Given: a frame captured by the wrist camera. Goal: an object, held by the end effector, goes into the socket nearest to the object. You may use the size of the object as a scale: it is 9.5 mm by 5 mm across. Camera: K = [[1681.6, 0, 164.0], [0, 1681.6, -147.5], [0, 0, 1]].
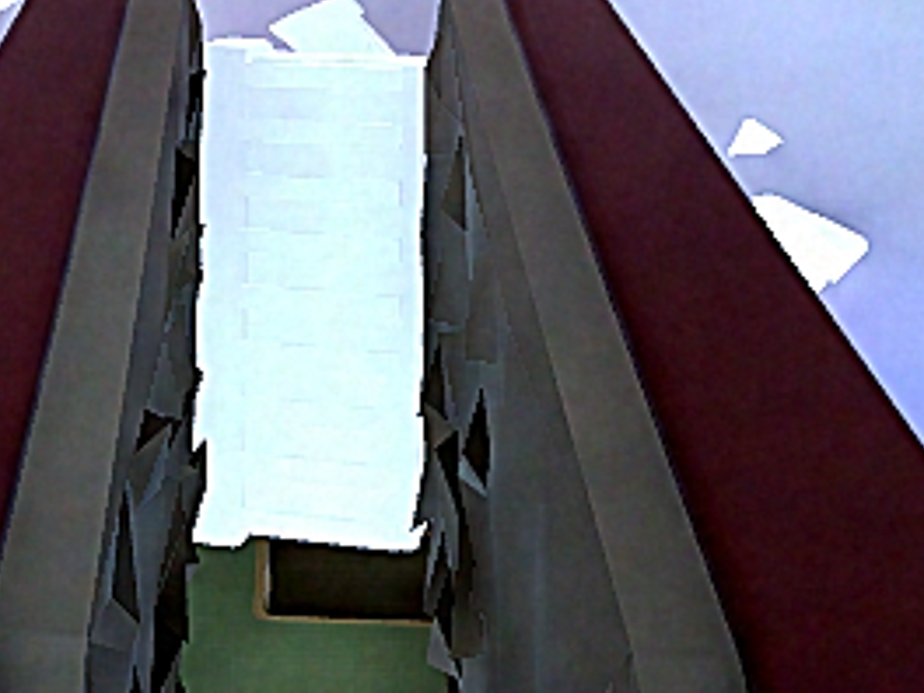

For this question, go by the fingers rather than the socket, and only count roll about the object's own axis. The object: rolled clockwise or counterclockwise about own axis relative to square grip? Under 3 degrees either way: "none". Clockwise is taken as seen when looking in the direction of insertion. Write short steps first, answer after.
Across its leading end, its midline runs from (200, 524) to (424, 550)
Square in the fingers, that would run from (196, 532) to (425, 541)
So it's rolled about 12° clockwise
Final answer: Clockwise
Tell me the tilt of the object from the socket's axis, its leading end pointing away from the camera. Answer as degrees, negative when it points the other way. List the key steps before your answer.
If it were straight, the object would be seen about 52° from end-on
It's seen about 71° from end-on
Its back end leans 71 - 52 = 19° away from the camera, so its leading end points toward the camera
Final answer: -19
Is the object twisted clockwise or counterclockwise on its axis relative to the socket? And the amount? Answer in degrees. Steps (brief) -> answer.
Across its leading end, its midline runs from (200, 524) to (424, 550)
Matched to the socket, that would run from (196, 531) to (425, 542)
So it's rolled about 11° clockwise
Final answer: 11 degrees clockwise
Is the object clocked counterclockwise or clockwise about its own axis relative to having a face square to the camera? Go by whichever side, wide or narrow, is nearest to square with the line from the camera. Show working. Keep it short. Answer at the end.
Across its leading end, its midline runs from (200, 524) to (424, 550)
Square to the camera, that would run from (196, 531) to (425, 542)
So it's rolled about 11° clockwise
Final answer: Clockwise
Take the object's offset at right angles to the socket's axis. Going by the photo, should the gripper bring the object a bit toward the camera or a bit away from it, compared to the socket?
A bit away from the camera, 8.5 mm.
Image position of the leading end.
(310, 537)
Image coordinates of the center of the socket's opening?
(375, 575)
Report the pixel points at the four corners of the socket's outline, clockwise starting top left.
(267, 531), (480, 537), (492, 623), (263, 615)
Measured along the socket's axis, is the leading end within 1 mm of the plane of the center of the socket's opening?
No
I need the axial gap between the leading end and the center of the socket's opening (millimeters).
8.6
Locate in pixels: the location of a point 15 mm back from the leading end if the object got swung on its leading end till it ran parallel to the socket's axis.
(306, 211)
